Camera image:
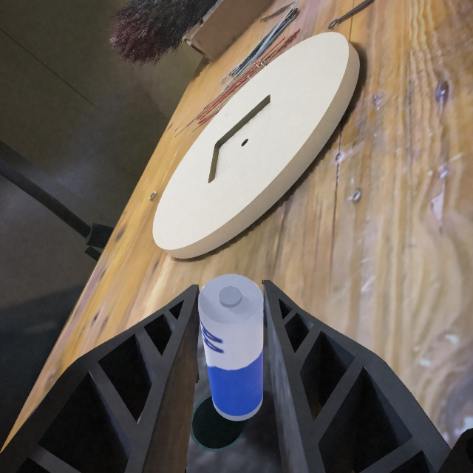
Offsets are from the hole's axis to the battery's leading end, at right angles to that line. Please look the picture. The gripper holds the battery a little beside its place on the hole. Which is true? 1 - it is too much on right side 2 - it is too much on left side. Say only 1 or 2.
1
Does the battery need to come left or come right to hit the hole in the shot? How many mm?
Left, 6.3 mm
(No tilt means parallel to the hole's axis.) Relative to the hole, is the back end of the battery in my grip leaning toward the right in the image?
Yes
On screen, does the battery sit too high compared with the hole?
Yes
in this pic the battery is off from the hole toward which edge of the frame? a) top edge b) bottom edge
a
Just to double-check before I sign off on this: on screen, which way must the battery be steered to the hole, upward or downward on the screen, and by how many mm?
Downward, 4.9 mm
